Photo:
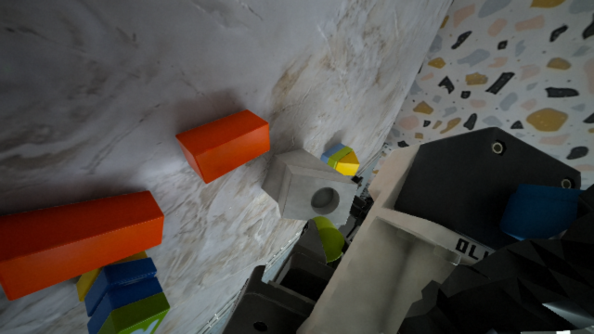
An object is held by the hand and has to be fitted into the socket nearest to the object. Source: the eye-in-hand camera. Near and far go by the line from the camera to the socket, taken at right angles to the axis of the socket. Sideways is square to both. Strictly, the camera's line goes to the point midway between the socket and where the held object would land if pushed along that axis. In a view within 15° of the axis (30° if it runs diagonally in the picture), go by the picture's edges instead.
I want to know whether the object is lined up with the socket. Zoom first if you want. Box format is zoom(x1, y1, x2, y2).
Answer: zoom(270, 180, 380, 290)
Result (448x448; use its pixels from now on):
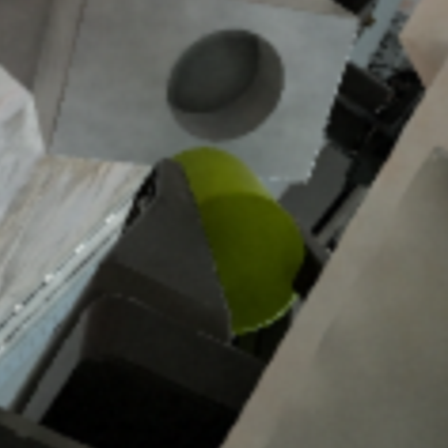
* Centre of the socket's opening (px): [226, 86]
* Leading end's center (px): [203, 202]
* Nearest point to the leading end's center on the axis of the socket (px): [244, 108]
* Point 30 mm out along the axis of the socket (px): [274, 145]
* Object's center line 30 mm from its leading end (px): [228, 249]
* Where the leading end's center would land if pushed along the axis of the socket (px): [188, 175]
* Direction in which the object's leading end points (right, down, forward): [-0.05, 0.02, 1.00]
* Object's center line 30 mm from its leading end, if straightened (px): [249, 285]

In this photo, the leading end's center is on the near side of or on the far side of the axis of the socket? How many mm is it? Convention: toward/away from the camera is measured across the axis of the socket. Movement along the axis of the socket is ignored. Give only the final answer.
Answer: Far side, 16 mm

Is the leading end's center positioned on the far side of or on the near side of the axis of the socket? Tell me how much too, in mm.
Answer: Far side, 16 mm
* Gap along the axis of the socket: 12 mm

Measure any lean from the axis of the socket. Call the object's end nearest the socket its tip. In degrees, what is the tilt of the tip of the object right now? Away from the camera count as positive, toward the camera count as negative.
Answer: +18°

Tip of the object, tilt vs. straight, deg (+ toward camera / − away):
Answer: -18°
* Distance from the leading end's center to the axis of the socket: 27 mm
